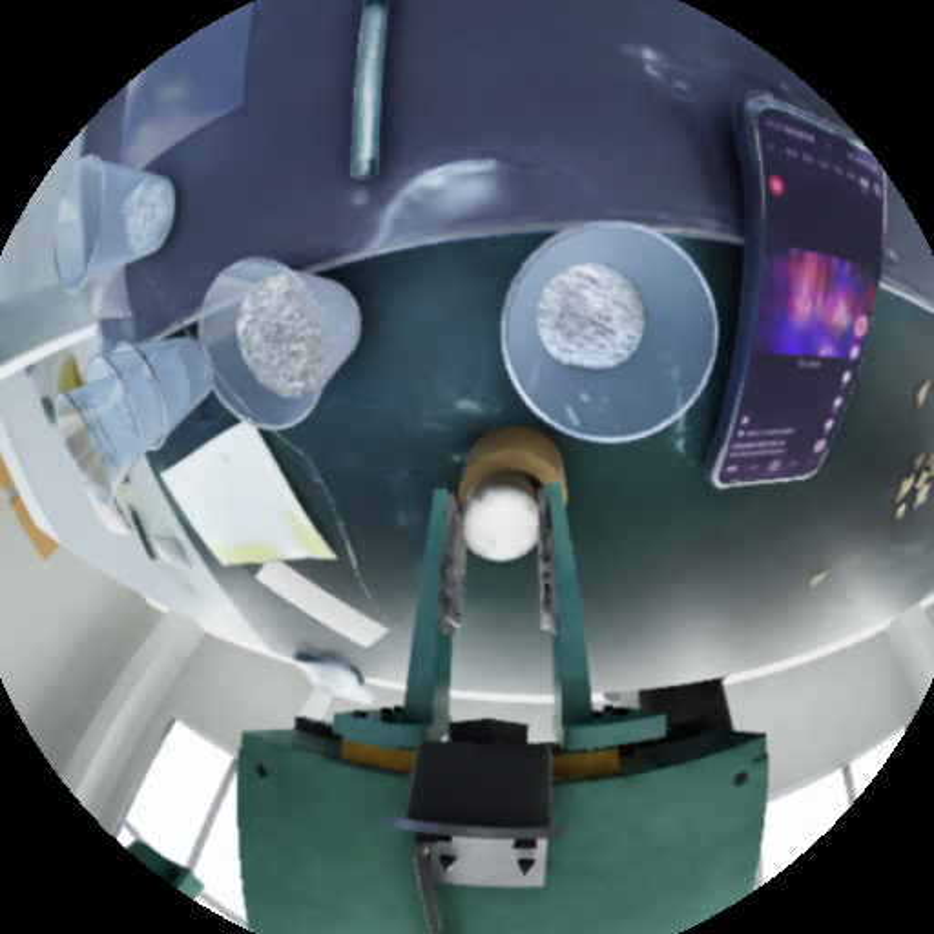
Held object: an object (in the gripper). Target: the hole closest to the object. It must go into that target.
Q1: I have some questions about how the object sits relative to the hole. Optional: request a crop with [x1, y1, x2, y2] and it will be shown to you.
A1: [410, 360, 600, 550]
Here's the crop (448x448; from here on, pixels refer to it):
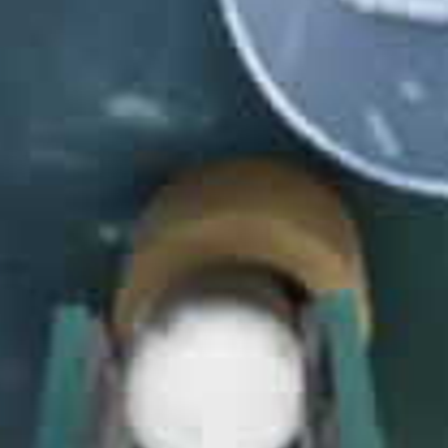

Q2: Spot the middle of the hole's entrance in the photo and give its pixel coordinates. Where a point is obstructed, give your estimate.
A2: (240, 330)

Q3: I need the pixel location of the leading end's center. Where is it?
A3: (215, 336)

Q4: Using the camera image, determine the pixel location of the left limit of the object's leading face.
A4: (136, 327)

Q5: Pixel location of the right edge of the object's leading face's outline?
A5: (295, 343)

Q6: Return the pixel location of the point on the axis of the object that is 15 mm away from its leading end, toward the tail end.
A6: (213, 374)

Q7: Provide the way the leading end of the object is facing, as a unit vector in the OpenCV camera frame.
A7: [0.12, -0.31, 0.94]

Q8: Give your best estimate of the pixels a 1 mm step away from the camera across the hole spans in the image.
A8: 4.5

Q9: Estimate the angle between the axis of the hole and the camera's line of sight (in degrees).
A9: 36°

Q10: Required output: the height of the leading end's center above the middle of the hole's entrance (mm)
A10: 4.5 mm

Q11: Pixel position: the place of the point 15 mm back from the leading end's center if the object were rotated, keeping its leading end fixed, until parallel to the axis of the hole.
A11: (208, 390)

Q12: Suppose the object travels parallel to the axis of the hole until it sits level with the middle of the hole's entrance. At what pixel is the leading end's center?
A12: (217, 321)

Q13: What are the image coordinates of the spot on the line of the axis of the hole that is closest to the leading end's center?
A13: (238, 345)

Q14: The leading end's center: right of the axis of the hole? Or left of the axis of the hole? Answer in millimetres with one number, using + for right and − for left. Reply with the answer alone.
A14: -4.2

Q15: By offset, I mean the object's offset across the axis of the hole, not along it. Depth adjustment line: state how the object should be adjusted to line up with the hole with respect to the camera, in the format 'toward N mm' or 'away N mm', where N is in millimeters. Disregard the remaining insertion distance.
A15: away 1.4 mm

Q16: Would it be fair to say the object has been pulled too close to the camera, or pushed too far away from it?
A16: pulled

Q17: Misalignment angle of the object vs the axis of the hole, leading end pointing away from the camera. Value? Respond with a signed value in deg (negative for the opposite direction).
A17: 12
